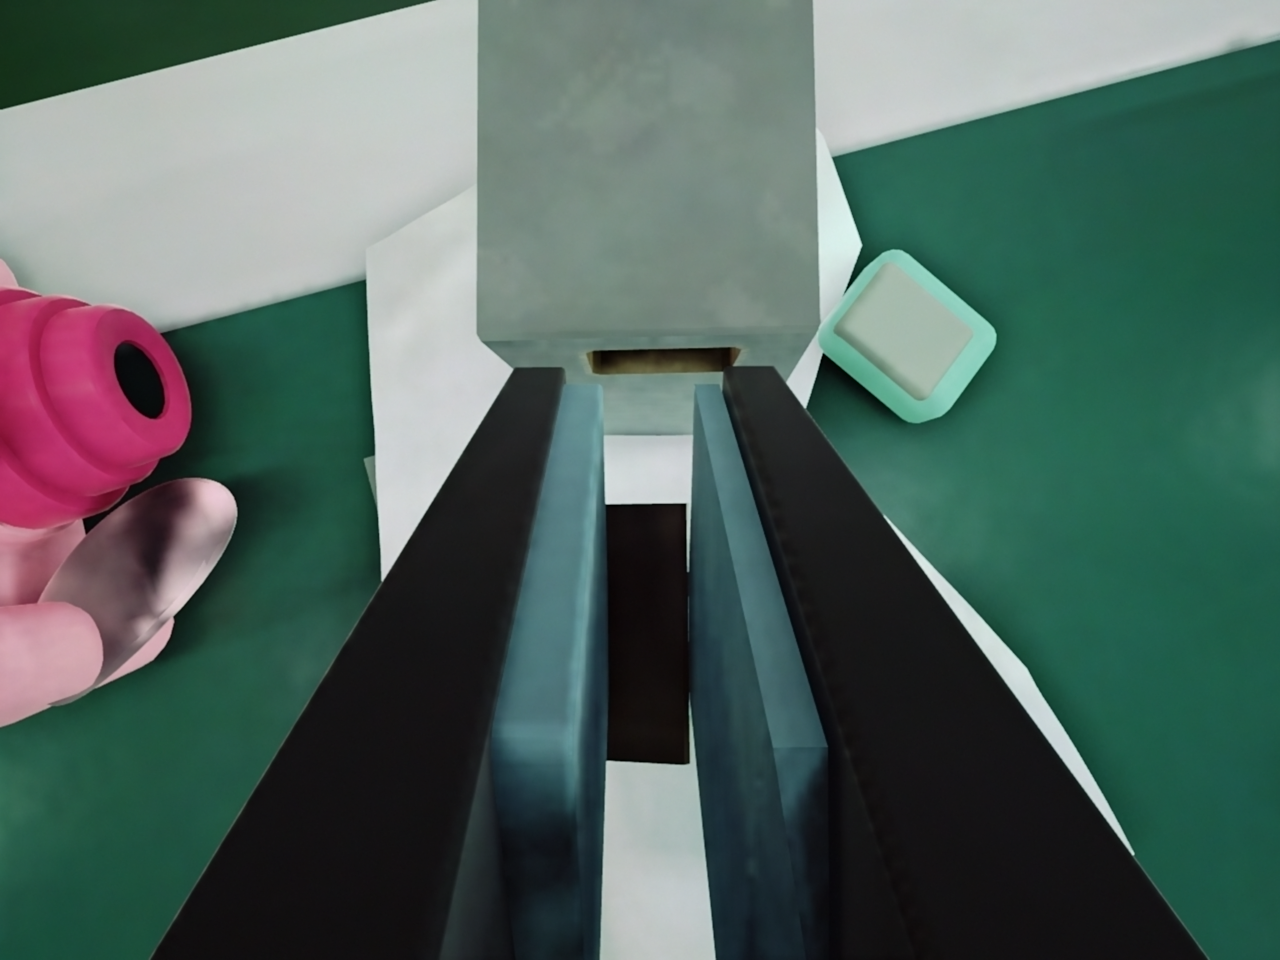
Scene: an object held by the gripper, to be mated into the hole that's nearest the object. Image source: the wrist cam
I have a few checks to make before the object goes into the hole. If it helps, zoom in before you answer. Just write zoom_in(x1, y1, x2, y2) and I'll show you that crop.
zoom_in(190, 180, 880, 870)
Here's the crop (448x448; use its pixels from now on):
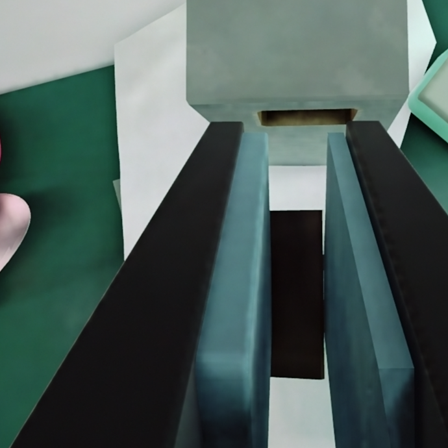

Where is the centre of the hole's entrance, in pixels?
(306, 118)

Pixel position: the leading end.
(293, 209)

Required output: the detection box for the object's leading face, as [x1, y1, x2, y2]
[258, 209, 326, 210]

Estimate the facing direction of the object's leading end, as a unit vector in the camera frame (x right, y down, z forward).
[-0.01, -1.00, 0.04]

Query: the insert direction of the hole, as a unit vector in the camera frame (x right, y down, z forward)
[-0.01, -1.00, 0.06]

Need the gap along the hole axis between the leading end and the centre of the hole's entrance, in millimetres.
13.3

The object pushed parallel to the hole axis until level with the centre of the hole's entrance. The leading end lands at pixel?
(292, 117)

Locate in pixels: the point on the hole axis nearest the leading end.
(307, 209)

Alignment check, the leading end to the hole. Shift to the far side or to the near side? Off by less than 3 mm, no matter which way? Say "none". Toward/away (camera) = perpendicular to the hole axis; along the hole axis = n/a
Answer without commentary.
none

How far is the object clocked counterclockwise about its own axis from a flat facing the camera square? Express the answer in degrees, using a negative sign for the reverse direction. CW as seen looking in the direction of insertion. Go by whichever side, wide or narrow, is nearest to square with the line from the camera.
11

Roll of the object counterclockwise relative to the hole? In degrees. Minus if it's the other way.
7

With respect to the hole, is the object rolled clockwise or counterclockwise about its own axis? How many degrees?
7° counterclockwise

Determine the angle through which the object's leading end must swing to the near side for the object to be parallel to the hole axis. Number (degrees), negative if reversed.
-1

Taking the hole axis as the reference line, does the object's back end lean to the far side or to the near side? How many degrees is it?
1° to the far side

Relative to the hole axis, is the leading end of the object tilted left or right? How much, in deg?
0°

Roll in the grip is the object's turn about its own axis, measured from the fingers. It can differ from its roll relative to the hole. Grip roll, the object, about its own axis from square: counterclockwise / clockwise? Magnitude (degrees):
12° counterclockwise

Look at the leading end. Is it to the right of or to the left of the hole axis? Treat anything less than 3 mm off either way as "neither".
neither

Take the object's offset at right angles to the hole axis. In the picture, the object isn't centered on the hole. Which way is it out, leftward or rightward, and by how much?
Leftward, 2.0 mm
